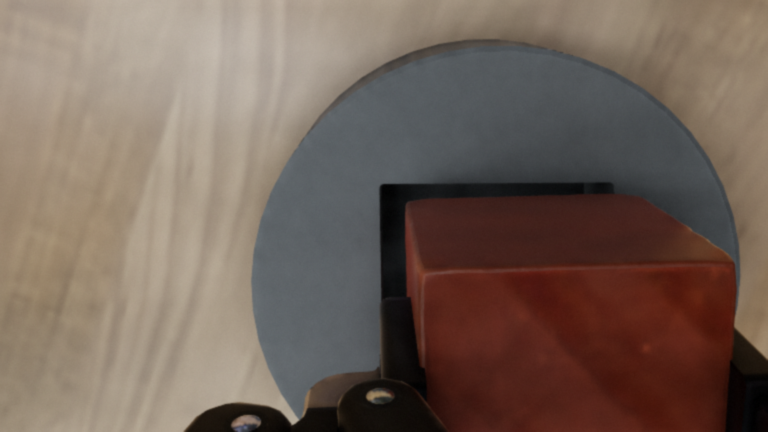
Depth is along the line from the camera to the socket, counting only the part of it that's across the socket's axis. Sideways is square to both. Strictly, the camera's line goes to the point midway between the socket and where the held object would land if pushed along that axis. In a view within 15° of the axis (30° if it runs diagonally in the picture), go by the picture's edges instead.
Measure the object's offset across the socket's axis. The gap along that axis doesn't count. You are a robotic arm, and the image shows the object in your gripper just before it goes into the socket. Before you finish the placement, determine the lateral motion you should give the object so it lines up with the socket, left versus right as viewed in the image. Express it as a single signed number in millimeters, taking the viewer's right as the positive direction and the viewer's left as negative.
-4.3 mm

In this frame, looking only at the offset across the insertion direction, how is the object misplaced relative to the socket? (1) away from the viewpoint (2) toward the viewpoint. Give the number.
1

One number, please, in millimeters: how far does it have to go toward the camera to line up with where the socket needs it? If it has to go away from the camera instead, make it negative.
+2.8 mm

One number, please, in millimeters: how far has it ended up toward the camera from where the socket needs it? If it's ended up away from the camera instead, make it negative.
-2.8 mm
